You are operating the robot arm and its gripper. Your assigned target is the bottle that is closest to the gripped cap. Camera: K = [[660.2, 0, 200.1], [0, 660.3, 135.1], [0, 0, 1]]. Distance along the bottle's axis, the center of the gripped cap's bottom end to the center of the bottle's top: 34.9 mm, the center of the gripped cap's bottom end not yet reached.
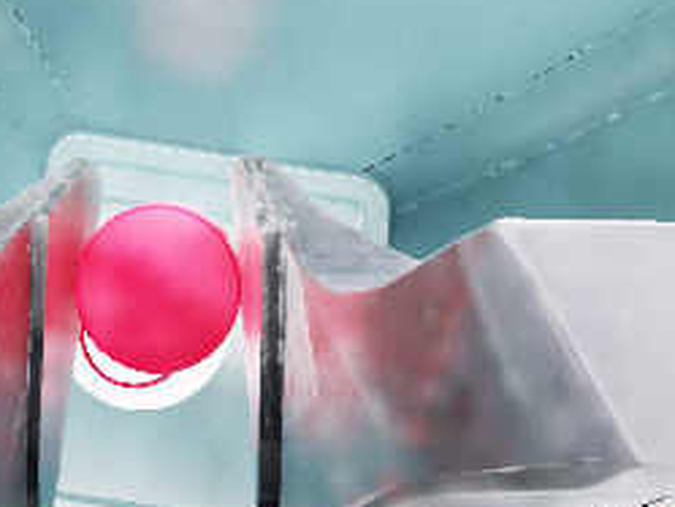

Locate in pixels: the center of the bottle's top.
x=134, y=330
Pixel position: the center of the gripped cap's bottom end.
x=163, y=279
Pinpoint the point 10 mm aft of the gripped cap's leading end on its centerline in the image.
x=158, y=286
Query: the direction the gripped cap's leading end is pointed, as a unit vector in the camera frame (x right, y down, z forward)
[0.03, 0.07, 1.00]
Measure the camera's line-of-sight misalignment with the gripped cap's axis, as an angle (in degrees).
10
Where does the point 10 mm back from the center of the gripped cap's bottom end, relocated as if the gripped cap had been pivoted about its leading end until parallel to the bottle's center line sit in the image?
x=163, y=278
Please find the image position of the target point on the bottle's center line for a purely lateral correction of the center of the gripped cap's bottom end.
x=126, y=343
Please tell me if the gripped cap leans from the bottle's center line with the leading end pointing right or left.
right
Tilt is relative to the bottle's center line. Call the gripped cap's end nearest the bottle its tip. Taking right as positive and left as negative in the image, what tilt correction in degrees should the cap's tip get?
-5°
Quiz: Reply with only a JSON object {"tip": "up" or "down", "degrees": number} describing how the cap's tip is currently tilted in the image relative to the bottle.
{"tip": "up", "degrees": 8}
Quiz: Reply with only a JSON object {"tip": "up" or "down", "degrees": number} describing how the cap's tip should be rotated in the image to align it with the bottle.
{"tip": "down", "degrees": 8}
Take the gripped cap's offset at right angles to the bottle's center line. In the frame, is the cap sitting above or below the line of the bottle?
Above
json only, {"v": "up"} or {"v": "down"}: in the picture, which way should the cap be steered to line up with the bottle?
{"v": "down"}
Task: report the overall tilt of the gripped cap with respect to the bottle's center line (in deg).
10
